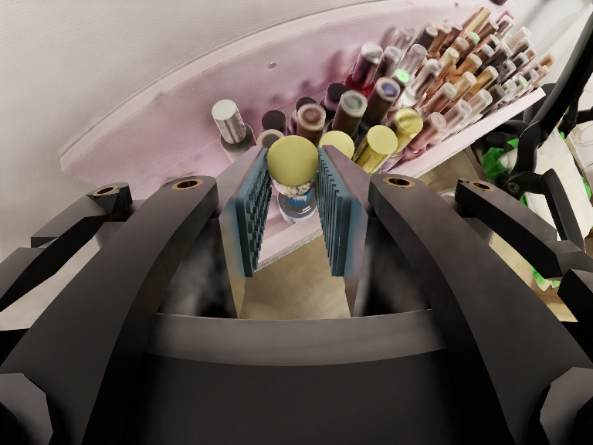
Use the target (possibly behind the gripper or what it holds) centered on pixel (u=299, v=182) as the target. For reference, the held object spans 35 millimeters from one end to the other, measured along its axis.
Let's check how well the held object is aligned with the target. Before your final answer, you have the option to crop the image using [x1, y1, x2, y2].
[240, 110, 340, 210]
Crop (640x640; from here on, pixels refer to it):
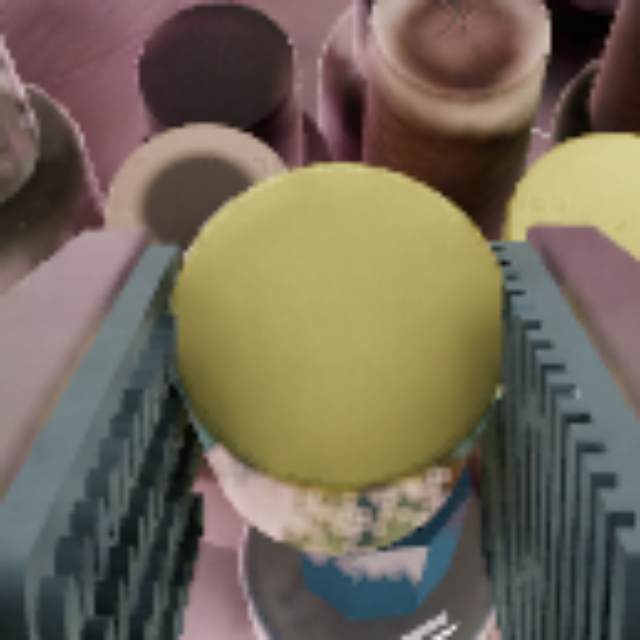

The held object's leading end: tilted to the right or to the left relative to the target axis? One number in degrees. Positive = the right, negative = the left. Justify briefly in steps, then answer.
Leading end at (337, 425)
30 mm back along its center line: (340, 340)
If it were straight, that would be at (336, 284)
The difference has a component of 6.0 px to the right
At about 16.08 px/mm, that's 6.0 / 16.08 = 0.4 mm
Its top leans asin(0.4 / 30) = 1° that way, so its leading end points to the left
So: -1

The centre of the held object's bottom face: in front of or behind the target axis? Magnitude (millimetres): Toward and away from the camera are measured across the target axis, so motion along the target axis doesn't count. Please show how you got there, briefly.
Leading end at (337, 425), target at (379, 466)
Gap along the axis ≈ 11.1 mm
Pushed straight on, it lands at (337, 463)
Its miss has a component of 0.9 px away from the viewer
Scale that way ≈ 11.02 px/mm
Offset = 0.9 / 11.02 = 0.1 mm
So: 0.1 mm behind

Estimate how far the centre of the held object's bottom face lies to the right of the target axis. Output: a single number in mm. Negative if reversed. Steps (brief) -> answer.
Leading end at (337, 425), target at (379, 466)
Gap along the axis ≈ 11.1 mm
Pushed straight on, it lands at (337, 463)
Its miss has a component of 41.8 px to the left
Scale that way ≈ 11.6 px/mm
Offset = 41.8 / 11.6 = 3.6 mm
So: -3.6

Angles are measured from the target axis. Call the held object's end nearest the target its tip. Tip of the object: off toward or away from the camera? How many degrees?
Away, 7°

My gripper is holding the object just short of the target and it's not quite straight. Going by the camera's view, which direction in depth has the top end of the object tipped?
Toward the camera
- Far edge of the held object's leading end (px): (342, 299)
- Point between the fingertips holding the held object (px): (340, 403)
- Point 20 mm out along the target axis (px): (385, 393)
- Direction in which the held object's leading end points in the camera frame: [-0.02, 0.00, 1.00]
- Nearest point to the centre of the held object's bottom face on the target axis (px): (382, 428)
